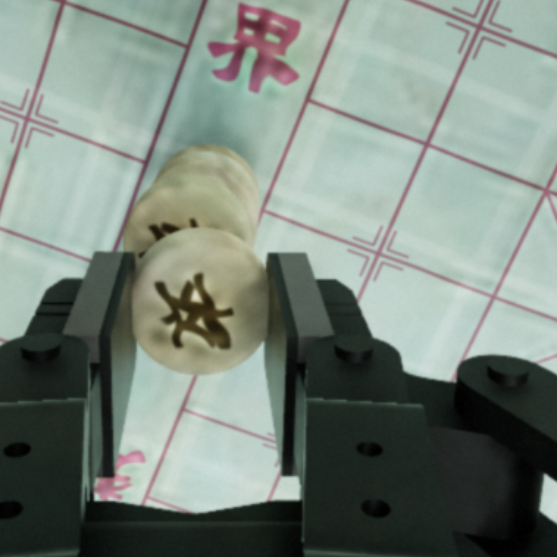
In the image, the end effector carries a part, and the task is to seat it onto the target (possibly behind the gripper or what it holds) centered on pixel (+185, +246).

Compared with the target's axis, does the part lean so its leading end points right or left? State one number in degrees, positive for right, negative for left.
-5
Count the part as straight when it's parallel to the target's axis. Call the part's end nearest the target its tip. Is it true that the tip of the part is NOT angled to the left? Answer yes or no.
no
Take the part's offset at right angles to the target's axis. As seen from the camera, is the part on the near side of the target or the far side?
far
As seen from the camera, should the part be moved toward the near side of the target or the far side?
near
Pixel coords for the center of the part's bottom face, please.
(200, 290)
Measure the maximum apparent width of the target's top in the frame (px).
127 px
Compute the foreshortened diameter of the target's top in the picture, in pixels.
119 px
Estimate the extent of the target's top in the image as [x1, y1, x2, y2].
[122, 185, 248, 305]
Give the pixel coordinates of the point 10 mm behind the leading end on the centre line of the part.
(200, 313)
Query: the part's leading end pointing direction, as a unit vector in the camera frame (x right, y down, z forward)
[-0.04, -0.30, 0.95]
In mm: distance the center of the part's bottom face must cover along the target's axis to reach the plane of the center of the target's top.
13.9 mm
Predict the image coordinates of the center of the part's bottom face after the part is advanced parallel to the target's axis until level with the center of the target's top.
(207, 263)
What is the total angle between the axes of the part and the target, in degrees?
5°
